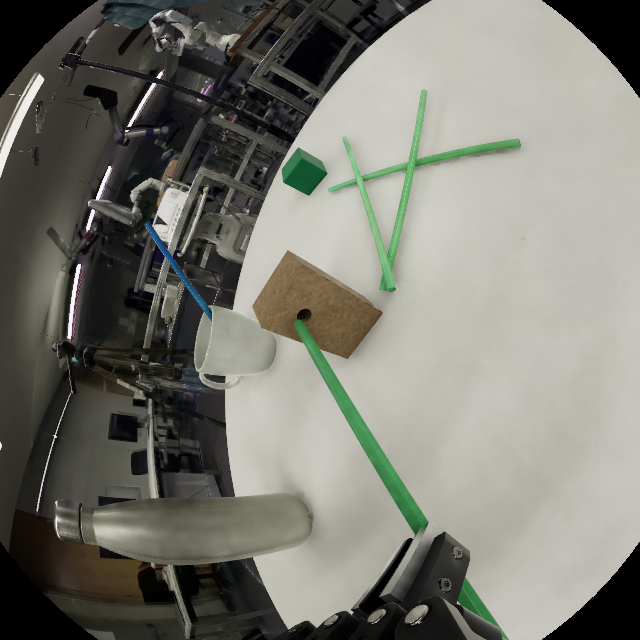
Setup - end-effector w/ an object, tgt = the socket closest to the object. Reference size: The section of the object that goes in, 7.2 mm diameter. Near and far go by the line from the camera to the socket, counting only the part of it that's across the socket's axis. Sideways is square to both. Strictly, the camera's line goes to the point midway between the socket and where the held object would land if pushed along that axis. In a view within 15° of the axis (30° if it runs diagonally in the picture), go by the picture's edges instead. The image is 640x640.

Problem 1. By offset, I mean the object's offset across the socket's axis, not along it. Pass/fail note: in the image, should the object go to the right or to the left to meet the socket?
To the right

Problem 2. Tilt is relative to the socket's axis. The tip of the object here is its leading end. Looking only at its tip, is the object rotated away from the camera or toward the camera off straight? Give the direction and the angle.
Away from the camera, 2°

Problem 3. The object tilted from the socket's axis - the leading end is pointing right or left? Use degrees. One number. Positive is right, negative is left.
+2

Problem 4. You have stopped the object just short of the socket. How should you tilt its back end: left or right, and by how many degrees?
Right, 2°

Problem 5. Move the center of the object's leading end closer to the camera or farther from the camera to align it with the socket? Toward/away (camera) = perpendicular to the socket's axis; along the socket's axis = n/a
closer

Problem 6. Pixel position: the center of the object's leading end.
x=298, y=323

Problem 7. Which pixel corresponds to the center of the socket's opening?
x=304, y=315

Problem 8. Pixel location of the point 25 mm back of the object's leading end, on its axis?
x=310, y=344

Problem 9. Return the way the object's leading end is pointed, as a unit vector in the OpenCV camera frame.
[-0.37, -0.52, 0.78]

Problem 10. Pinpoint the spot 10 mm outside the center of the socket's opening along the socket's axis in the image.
x=309, y=322

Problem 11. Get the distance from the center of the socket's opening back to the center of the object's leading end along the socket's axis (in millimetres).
1.0

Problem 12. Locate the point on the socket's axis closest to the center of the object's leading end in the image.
x=304, y=316

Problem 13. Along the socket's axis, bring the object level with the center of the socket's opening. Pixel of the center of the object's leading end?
x=298, y=323

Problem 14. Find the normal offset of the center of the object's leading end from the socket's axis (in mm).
7.3
